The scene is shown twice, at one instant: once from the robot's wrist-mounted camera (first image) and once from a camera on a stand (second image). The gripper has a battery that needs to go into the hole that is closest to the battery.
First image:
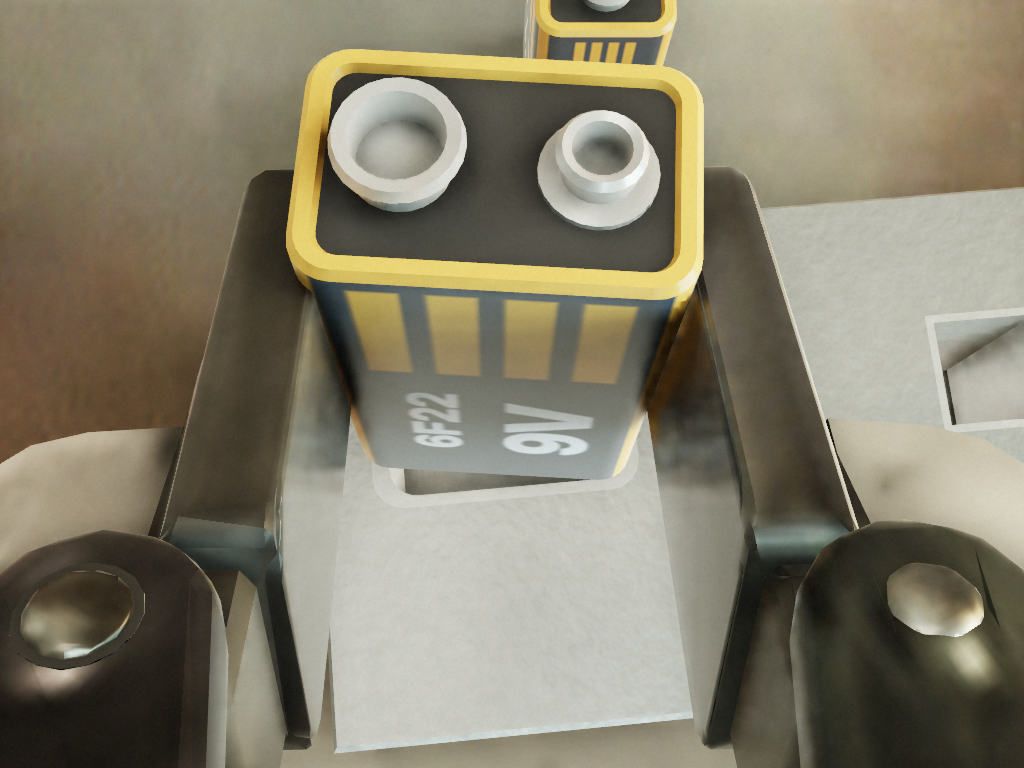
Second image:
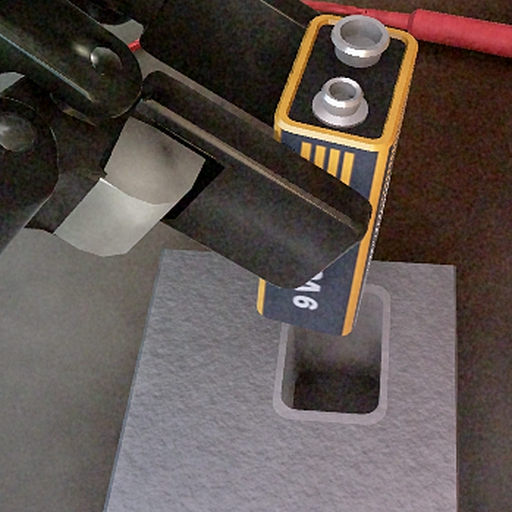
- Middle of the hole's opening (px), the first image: (501, 412)
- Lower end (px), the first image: (498, 393)
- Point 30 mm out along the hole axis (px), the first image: (504, 347)
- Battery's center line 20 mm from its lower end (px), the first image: (498, 315)
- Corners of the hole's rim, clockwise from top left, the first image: (380, 348), (606, 329), (623, 476), (391, 497)
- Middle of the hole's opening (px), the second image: (333, 348)
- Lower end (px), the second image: (318, 269)
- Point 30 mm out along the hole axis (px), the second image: (333, 245)
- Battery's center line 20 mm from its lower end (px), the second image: (331, 192)
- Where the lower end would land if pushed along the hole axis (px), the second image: (319, 344)
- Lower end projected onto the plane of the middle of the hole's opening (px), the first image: (496, 434)

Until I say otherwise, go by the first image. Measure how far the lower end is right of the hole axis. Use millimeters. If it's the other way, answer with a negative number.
-0.5

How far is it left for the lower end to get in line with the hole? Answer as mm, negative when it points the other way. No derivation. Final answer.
-0.5

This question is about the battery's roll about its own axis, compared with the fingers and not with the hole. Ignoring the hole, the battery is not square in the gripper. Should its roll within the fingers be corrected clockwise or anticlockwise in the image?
Anticlockwise

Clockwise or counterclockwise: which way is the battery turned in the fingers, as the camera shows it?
clockwise

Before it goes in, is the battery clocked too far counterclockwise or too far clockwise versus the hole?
clockwise

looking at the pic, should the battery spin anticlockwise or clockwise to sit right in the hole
anticlockwise

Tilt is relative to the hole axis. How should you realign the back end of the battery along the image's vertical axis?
Tilt it down

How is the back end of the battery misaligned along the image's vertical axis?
Tilted up

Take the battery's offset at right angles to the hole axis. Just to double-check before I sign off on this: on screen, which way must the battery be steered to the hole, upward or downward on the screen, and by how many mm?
Upward, 2.7 mm

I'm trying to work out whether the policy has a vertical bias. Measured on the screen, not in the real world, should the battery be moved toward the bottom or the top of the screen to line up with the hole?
Top

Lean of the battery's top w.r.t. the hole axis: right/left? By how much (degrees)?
0°

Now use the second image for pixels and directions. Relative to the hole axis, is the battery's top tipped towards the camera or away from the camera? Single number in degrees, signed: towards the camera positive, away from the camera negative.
1
